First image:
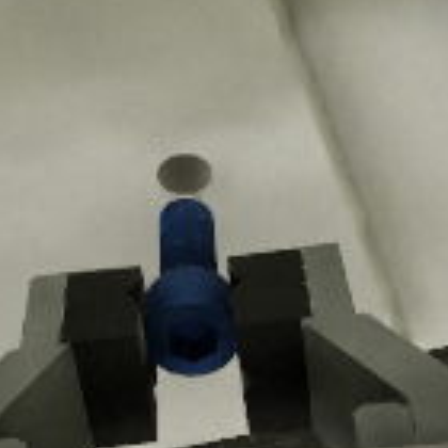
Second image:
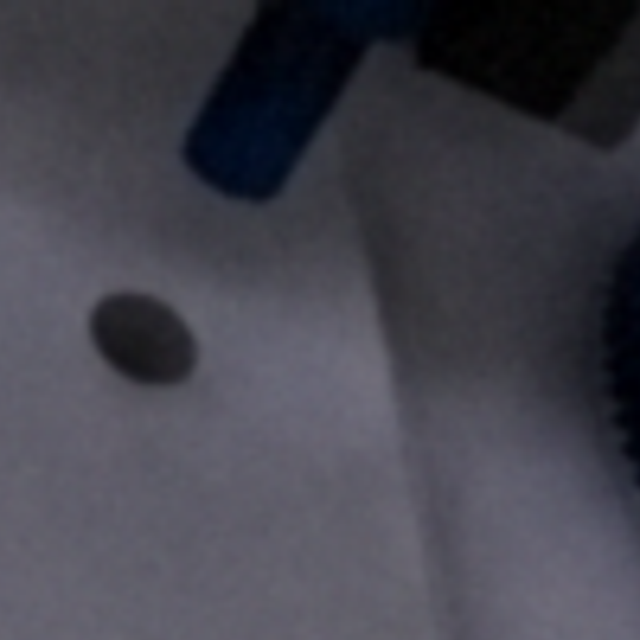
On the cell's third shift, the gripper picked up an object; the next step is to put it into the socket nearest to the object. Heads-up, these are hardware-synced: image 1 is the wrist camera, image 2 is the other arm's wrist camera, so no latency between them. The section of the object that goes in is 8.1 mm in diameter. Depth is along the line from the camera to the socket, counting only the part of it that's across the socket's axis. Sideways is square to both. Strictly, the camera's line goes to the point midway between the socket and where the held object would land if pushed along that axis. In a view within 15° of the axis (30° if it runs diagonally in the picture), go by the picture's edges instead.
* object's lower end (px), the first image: (186, 218)
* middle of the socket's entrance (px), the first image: (184, 175)
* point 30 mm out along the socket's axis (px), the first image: (190, 318)
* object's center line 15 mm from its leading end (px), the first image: (189, 279)
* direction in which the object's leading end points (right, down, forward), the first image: [0.04, -0.52, 0.85]
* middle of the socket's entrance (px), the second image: (144, 337)
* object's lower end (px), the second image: (231, 167)
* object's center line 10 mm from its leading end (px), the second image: (282, 79)
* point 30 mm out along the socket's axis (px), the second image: (289, 134)
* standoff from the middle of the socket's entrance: 16.5 mm
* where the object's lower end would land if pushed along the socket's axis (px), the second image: (156, 275)
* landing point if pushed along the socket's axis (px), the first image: (183, 143)
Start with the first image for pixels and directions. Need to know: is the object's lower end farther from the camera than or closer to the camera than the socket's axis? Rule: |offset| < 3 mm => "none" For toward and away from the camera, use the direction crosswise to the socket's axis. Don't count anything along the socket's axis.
closer
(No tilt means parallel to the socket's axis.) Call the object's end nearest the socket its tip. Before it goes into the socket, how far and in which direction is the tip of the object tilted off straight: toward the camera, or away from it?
11.8° away from the camera
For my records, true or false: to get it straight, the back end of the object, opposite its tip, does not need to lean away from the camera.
False
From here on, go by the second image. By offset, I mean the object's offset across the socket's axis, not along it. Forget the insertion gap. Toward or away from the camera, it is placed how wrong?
Too far away from the camera
